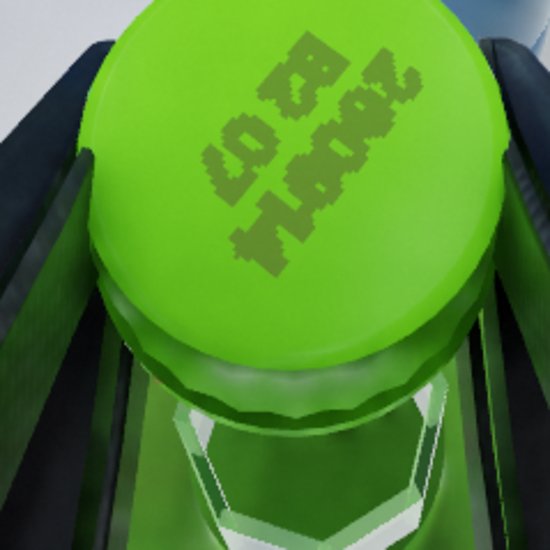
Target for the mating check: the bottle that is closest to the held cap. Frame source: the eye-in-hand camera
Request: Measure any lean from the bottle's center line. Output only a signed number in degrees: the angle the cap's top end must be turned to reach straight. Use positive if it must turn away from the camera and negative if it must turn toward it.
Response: 5.5
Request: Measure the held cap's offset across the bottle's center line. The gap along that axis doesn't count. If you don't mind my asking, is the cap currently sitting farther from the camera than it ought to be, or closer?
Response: farther
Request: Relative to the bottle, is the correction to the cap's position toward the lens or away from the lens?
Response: Toward the lens
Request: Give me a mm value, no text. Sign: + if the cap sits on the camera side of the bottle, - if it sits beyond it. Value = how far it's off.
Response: -7
